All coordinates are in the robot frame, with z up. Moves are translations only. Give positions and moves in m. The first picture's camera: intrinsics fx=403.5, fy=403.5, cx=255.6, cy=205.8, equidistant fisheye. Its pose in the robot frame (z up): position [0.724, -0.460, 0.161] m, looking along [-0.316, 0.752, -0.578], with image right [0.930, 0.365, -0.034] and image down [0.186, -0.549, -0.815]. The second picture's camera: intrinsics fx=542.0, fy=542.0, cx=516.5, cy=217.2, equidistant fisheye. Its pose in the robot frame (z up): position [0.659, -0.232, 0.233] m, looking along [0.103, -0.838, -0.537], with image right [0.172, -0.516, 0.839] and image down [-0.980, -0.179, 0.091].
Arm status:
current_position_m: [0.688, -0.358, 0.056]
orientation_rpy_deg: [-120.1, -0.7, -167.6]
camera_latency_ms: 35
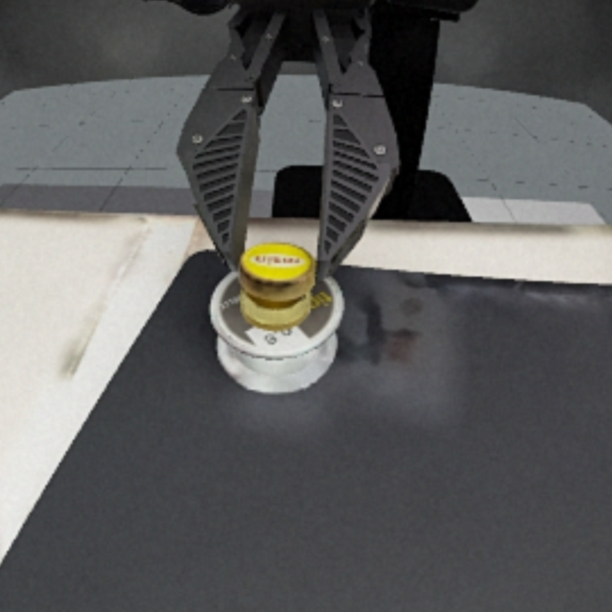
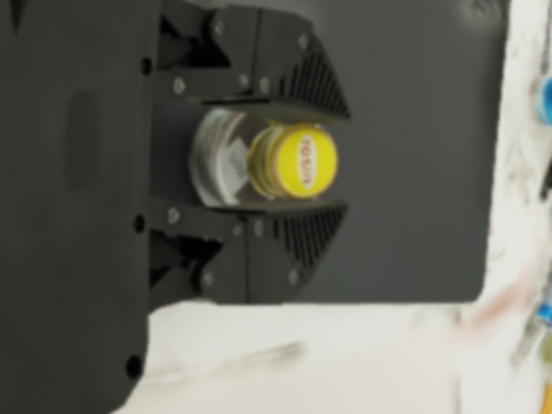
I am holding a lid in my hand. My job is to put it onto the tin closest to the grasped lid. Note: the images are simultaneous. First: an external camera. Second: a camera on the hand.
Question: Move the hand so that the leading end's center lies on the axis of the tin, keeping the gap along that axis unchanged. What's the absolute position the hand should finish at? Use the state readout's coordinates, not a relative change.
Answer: [0.687, -0.358, 0.056]
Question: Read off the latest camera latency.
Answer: 35 ms
